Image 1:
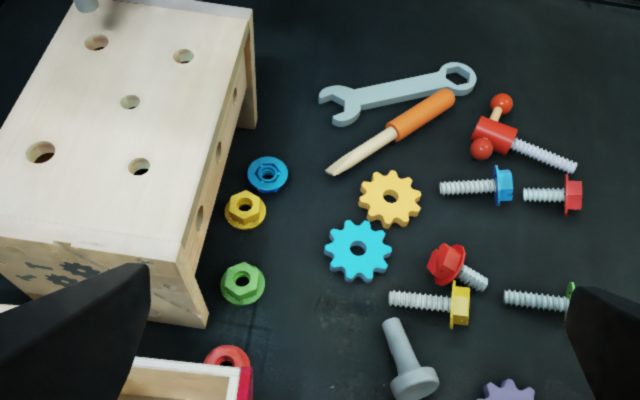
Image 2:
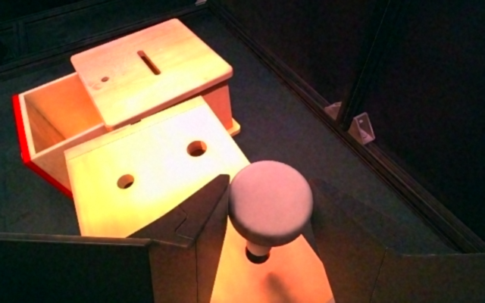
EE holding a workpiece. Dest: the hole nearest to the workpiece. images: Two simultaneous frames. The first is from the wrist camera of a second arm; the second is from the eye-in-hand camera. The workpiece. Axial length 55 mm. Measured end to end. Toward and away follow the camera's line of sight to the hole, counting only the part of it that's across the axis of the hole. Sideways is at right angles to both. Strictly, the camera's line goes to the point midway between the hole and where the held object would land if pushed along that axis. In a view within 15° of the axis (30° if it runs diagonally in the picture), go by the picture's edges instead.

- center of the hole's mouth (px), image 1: (96, 42)
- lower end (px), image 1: (88, 6)
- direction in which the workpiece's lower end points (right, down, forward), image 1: [0.00, 0.55, 0.83]
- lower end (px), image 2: (259, 242)
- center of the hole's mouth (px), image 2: (257, 250)
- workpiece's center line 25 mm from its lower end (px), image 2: (263, 225)
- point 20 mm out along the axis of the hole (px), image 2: (257, 240)
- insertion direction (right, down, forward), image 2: [0.05, 0.59, 0.80]
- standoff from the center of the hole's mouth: 27.2 mm
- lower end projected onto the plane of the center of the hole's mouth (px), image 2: (259, 257)
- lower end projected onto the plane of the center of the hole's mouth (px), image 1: (100, 38)
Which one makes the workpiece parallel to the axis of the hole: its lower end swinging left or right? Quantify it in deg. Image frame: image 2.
4.4 deg right
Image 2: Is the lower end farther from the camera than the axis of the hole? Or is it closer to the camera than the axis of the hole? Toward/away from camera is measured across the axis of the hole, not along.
closer
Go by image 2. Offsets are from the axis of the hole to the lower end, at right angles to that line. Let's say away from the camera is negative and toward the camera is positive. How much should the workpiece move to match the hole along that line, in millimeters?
-3.8 mm
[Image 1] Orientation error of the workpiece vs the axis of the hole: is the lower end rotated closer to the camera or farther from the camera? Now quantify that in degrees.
3.8 deg closer
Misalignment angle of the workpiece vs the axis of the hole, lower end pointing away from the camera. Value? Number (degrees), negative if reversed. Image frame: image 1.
-3.8
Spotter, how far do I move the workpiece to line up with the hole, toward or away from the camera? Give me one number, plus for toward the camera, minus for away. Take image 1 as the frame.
+2.3 mm
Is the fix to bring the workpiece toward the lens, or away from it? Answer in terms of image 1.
Toward the lens, 2.3 mm.
